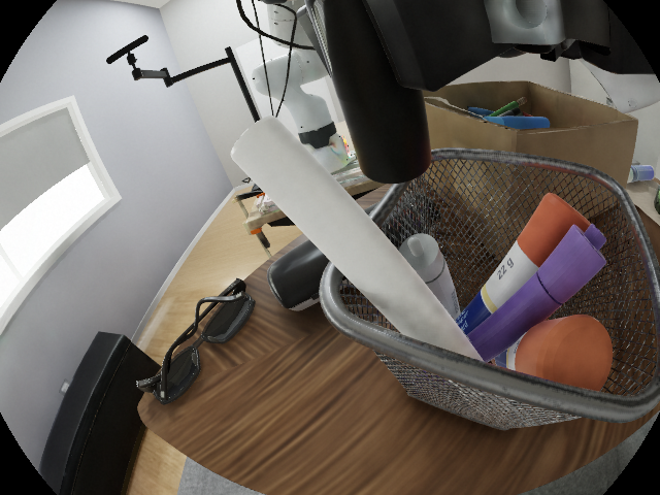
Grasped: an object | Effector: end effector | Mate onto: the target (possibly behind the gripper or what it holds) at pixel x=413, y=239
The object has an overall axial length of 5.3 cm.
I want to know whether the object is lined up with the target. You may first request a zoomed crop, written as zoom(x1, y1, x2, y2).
zoom(230, 30, 540, 340)
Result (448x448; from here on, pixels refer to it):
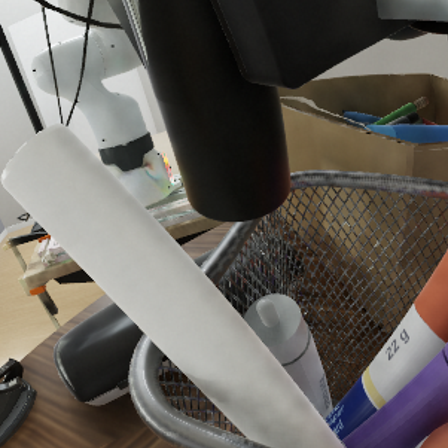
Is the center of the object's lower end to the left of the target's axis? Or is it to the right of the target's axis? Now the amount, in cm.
Left, 0.19 cm
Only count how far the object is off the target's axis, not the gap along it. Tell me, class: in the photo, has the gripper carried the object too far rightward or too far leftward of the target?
It has carried it too far leftward.
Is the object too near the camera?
Yes
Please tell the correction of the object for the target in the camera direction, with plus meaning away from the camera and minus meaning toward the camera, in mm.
+1.3 mm
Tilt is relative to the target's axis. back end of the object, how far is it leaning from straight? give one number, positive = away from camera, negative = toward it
-16°
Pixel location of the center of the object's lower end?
(238,186)
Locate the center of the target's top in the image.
(264,301)
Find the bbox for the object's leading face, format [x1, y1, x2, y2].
[187, 156, 290, 222]
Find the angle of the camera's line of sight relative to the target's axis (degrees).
49°
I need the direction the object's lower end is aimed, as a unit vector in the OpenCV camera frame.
[0.32, 0.53, 0.79]
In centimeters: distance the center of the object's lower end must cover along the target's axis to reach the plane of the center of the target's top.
2.81 cm
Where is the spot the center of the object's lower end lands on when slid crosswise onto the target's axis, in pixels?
(248,182)
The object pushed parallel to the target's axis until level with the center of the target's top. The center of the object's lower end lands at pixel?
(256,306)
